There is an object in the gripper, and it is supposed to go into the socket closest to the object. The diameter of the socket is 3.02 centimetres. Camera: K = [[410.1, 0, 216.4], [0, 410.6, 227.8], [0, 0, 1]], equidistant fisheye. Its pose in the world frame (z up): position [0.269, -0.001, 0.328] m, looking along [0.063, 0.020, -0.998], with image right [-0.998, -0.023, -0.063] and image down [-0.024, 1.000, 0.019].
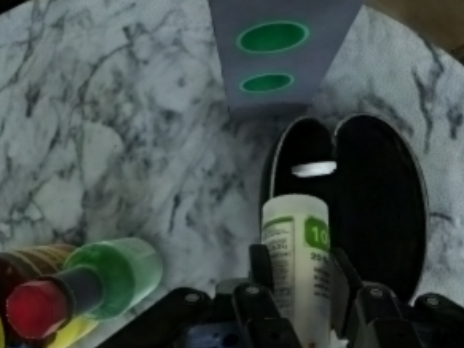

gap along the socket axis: 80 mm

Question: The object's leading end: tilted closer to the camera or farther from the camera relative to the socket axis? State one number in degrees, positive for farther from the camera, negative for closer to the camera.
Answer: 26.3

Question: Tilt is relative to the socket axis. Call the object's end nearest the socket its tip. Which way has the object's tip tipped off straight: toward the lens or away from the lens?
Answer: Away from the lens, by 26.3°.
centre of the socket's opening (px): [272, 38]

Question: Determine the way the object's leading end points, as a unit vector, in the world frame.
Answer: [-0.02, -0.91, -0.42]

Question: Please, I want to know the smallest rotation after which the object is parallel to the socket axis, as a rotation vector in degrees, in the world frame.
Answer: [-25, -4, 10]
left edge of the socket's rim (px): [240, 43]
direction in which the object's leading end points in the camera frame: [0.07, -0.91, 0.40]
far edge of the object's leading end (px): [295, 223]
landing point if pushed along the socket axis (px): [267, 39]
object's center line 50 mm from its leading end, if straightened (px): [308, 321]
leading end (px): [295, 209]

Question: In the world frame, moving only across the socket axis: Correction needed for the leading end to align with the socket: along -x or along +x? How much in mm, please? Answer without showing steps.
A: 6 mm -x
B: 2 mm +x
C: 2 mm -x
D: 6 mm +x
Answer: C

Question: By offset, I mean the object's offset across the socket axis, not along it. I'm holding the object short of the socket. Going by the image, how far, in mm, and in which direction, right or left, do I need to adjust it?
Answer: 2 mm, right

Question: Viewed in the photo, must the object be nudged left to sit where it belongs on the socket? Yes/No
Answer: No

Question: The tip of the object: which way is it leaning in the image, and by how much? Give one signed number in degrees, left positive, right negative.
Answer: -5.9°
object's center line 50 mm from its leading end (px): [294, 324]
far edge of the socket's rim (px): [274, 50]
